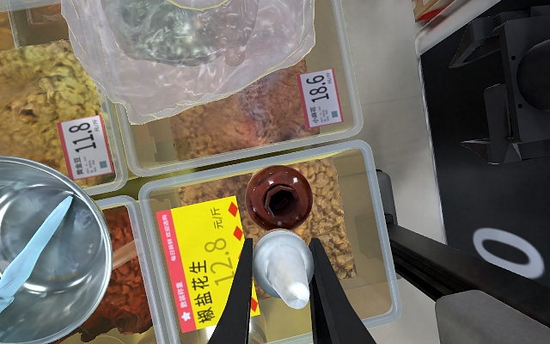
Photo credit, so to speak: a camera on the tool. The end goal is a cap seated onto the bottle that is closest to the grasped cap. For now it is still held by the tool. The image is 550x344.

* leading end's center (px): (279, 256)
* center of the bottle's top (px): (283, 205)
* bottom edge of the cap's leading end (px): (279, 285)
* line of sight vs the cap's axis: 13°
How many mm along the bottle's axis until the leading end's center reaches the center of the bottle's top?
Hard to tell from nearly end-on: about 28 to 46 mm. A side view would settle it.
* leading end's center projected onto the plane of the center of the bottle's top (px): (274, 238)
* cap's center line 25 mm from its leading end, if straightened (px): (284, 276)
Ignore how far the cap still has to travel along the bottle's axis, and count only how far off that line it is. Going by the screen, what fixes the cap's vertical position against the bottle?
Bring it higher
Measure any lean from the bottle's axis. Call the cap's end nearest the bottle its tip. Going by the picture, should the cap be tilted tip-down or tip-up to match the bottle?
tip-up
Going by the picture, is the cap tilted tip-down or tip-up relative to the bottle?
tip-down
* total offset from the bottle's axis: 21.7 mm
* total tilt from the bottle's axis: 7°
